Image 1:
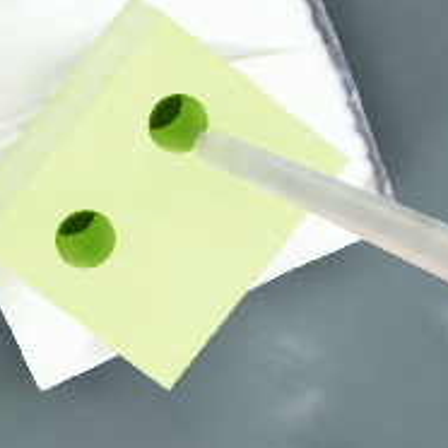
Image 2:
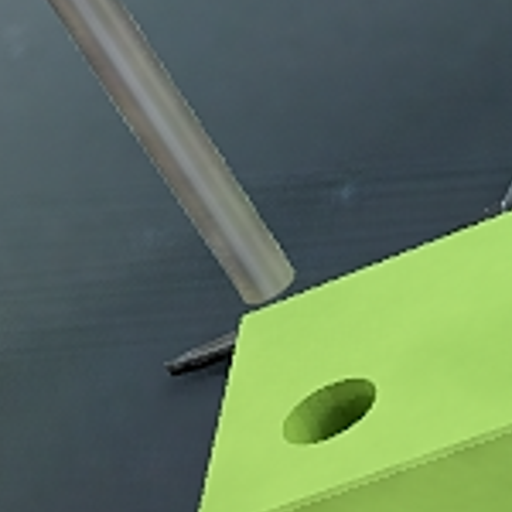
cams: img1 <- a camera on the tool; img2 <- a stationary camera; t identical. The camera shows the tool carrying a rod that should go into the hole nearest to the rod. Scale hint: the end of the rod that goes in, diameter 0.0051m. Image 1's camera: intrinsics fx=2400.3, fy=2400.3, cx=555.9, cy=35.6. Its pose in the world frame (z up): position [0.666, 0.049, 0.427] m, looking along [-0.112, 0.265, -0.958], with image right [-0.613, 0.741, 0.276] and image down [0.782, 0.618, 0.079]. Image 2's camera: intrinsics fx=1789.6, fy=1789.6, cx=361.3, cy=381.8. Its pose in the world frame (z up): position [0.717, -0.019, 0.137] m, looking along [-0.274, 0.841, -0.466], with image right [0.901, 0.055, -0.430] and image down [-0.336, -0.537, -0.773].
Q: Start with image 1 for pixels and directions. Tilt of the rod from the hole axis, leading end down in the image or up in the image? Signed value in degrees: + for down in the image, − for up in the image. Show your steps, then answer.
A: Leading end at (210, 146)
50 mm back along its center line: (281, 179)
If it were straight, that would be at (264, 194)
The difference has a component of 14.7 px up in the image
At about 7.76 px/mm, that's 14.7 / 7.76 = 1.9 mm
Its rear end leans asin(1.9 / 50) = 2° that way, so its leading end points down in the image
So: 2
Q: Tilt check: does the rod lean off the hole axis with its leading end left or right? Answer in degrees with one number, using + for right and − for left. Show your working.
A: Leading end at (210, 146)
50 mm back along its center line: (281, 179)
If it were straight, that would be at (264, 194)
The difference has a component of 17.1 px right
At about 7.78 px/mm, that's 17.1 / 7.78 = 2.2 mm
Its rear end leans asin(2.2 / 50) = 3° that way, so its leading end points left
So: -3
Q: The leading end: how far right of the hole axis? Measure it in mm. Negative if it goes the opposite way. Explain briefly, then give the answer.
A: Leading end at (210, 146), hole at (178, 123)
Gap along the axis ≈ 11.3 mm
Pushed straight in, it lands at (200, 137)
Its miss has a component of 21.7 px right
Scale that way ≈ 6.61 px/mm
Offset = 21.7 / 6.61 = 3.3 mm
So: 3.3
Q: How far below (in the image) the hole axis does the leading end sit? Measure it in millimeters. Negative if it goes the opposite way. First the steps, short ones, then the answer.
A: Leading end at (210, 146), hole at (178, 123)
Gap along the axis ≈ 11.3 mm
Pushed straight in, it lands at (200, 137)
Its miss has a component of 14.1 px down in the image
Scale that way ≈ 6.54 px/mm
Offset = 14.1 / 6.54 = 2.2 mm
So: 2.2
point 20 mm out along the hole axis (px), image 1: (195, 139)
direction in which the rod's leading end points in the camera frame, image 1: [-0.32, -0.04, 0.95]
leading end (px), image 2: (270, 287)
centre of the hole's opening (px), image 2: (329, 411)
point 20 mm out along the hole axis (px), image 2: (222, 224)
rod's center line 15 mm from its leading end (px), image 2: (178, 145)
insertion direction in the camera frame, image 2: [0.43, 0.77, 0.47]
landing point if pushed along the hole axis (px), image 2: (328, 388)
